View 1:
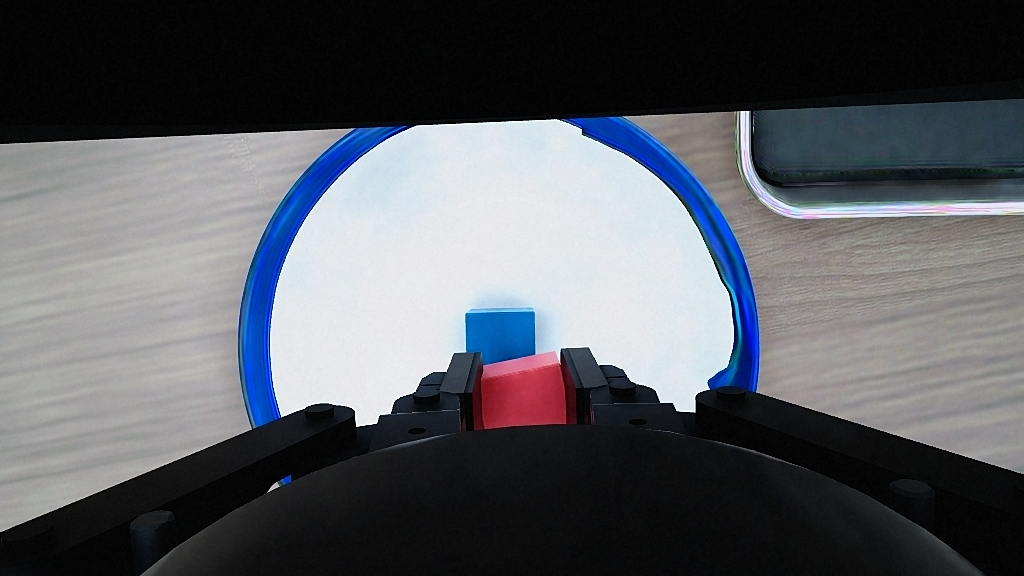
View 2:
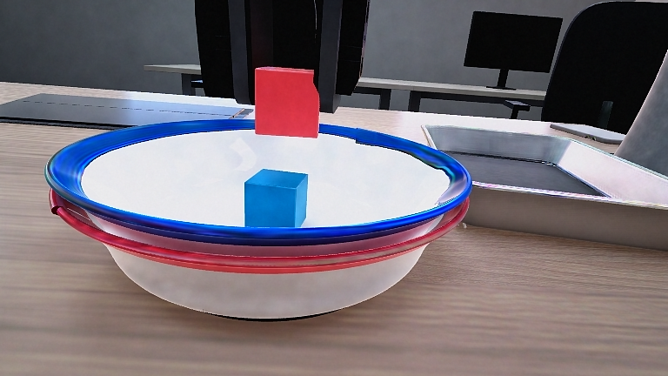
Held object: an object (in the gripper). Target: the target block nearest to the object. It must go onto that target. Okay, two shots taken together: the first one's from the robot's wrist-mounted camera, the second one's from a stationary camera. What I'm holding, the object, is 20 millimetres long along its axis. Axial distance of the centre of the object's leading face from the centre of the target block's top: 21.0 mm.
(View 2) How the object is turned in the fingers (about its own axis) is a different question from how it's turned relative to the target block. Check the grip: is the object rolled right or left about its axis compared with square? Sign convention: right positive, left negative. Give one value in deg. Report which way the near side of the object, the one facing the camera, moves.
9

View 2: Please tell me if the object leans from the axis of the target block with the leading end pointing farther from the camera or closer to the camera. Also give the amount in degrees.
1 deg farther

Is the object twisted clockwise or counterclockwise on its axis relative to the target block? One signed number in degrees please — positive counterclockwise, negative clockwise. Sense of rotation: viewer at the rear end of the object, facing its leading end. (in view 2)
10

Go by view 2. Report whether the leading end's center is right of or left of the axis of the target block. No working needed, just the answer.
Right

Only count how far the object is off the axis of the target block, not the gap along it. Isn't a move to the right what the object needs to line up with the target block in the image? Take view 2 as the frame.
No

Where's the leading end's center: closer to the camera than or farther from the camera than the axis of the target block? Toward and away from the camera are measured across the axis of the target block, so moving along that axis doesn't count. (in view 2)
Closer

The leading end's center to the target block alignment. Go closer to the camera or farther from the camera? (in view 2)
Farther
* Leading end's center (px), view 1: [525, 395]
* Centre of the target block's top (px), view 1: [500, 347]
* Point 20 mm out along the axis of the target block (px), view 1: [498, 356]
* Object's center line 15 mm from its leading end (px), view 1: [525, 408]
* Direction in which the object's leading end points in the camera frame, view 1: [0.01, -0.06, 1.00]
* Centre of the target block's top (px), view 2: [278, 177]
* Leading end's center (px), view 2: [289, 130]
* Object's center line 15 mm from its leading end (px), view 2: [290, 86]
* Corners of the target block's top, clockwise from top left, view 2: [243, 182], [262, 167], [308, 173], [296, 188]
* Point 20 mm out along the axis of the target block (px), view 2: [279, 127]
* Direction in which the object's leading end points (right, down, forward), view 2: [-0.07, 0.94, 0.34]
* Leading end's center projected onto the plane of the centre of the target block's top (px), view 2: [287, 187]
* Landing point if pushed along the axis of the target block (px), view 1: [524, 381]

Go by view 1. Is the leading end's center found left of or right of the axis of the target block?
Right

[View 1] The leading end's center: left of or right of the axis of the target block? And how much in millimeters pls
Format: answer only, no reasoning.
7.0 mm right
